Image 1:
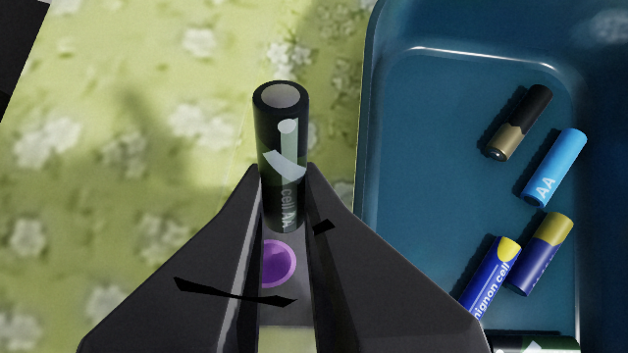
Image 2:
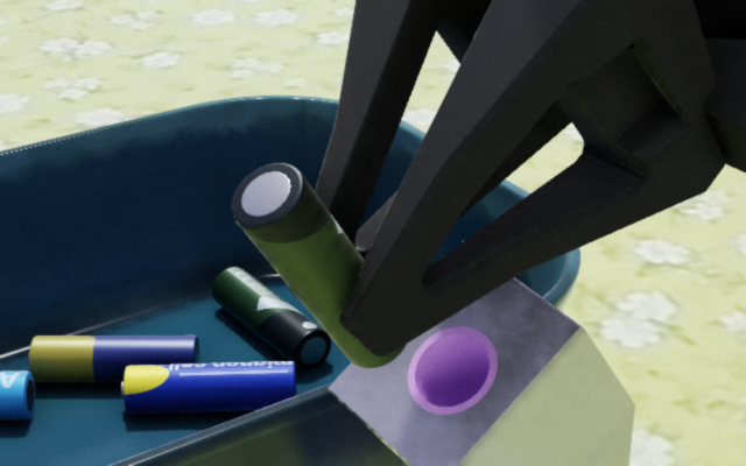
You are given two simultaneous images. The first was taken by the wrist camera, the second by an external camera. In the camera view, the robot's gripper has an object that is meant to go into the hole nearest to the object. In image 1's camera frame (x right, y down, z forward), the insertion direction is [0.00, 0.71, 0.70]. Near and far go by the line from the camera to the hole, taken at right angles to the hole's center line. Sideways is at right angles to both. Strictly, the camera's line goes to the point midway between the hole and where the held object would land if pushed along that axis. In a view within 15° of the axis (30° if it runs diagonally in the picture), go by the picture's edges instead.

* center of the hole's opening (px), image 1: [267, 262]
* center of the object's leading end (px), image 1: [284, 219]
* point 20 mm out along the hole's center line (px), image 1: [263, 226]
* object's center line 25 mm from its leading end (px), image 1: [282, 167]
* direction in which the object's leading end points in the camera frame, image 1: [-0.04, 0.66, 0.75]
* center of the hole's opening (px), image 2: [451, 369]
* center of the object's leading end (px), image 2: [380, 342]
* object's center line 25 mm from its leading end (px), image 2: [327, 274]
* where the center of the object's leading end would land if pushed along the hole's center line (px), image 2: [412, 376]
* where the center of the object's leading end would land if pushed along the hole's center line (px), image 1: [286, 247]
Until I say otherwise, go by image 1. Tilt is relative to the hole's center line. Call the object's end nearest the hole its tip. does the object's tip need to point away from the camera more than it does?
no
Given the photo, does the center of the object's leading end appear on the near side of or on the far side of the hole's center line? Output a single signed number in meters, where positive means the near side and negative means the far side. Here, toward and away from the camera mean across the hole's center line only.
-0.0052
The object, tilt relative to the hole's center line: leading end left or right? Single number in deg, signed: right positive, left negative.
-1
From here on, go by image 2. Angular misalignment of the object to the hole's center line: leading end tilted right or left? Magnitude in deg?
3 degrees left
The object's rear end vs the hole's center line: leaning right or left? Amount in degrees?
3 degrees right
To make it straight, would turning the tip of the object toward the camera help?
No
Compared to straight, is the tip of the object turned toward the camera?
Yes
